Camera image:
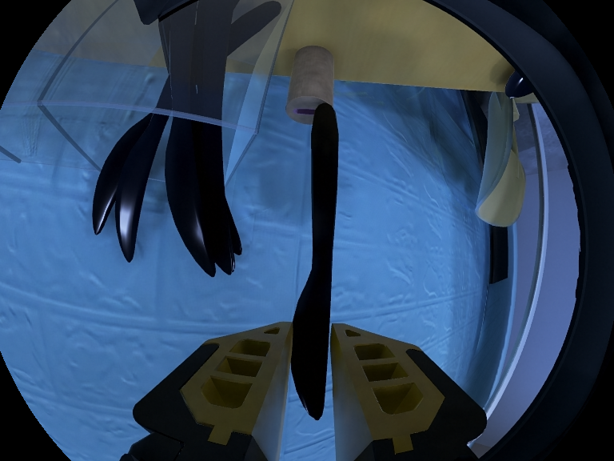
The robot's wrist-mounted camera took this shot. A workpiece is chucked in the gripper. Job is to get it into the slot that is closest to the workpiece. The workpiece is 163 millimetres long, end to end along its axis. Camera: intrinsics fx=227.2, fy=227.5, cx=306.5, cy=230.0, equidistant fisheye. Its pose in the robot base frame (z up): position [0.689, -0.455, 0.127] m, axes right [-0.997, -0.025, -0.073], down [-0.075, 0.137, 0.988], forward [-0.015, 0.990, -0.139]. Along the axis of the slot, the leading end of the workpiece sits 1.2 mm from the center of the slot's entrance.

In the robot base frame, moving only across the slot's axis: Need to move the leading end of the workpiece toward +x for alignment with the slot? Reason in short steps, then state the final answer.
Move to the right ≈ -8.8 mm, along [-1.00, -0.02, 0.00]
Move further from the camera ≈ 9.6 mm, along [-0.02, 1.00, 0.00]
x: -8.8 × -1.0 + 9.6 × -0.02 = 8.6 mm
Final answer: Yes
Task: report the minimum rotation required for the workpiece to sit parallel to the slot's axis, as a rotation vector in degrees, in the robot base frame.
[-1, 0, 0]
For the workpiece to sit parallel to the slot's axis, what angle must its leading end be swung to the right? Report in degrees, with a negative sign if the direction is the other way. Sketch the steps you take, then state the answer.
Leading end at [325, 104]
50 mm back along its center line: [321, 188]
If it were straight, that would be at [320, 189]
The difference has a component of 0.9 px to the right
At about 2.18 px/mm, that's 0.9 / 2.18 = 0.4 mm
Its tail end leans asin(0.4 / 50) = 0° that way
Final answer: 0
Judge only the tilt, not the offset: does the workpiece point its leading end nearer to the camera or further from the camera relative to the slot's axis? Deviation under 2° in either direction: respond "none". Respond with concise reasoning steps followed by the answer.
If it were straight, the workpiece would be seen about 50° from end-on
It's seen about 49° from end-on
Its tail end leans 50 - 49 = 1° nearer to the camera, so its leading end points further from the camera
Final answer: none
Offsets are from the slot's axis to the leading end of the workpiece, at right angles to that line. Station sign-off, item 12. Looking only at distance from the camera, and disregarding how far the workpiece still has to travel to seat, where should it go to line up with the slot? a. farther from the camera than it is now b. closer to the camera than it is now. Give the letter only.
a
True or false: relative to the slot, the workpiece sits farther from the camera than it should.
False
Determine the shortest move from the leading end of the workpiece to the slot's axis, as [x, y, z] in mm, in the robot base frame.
[8.6, 9.8, 0.0]
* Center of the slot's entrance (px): [309, 111]
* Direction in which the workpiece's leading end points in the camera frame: [0.06, -0.99, 0.16]
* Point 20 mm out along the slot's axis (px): [306, 140]
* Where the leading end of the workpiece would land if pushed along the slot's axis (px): [325, 102]
